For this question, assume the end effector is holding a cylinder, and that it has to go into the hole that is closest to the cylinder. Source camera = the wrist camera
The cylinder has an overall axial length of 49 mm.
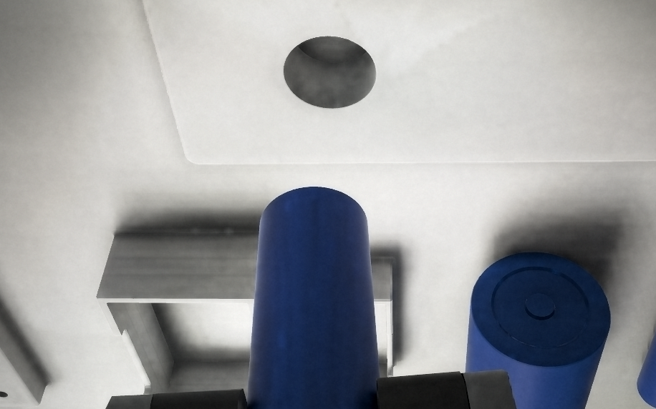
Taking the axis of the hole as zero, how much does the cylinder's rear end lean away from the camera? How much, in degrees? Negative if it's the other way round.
-8
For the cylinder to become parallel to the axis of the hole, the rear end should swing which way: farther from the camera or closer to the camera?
farther
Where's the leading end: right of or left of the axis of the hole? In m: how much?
0.0006 m left
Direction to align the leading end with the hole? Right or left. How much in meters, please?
0.0006 m right
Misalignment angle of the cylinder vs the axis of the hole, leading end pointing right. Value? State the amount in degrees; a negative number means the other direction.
-3
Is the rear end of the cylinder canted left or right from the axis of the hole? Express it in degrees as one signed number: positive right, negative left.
3
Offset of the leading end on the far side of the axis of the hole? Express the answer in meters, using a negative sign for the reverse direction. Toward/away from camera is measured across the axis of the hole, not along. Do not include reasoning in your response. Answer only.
-0.0020
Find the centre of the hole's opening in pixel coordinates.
(329, 74)
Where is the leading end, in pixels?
(313, 225)
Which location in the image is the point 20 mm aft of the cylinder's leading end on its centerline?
(314, 330)
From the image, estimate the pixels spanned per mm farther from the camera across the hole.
4.2
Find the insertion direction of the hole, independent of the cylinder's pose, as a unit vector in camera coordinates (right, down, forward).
[0.04, -0.73, 0.68]
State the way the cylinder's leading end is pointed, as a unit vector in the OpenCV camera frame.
[-0.03, -0.64, 0.77]
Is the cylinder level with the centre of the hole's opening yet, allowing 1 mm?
no
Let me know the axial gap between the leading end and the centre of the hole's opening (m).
0.0377
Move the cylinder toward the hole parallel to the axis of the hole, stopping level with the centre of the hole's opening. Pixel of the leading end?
(327, 65)
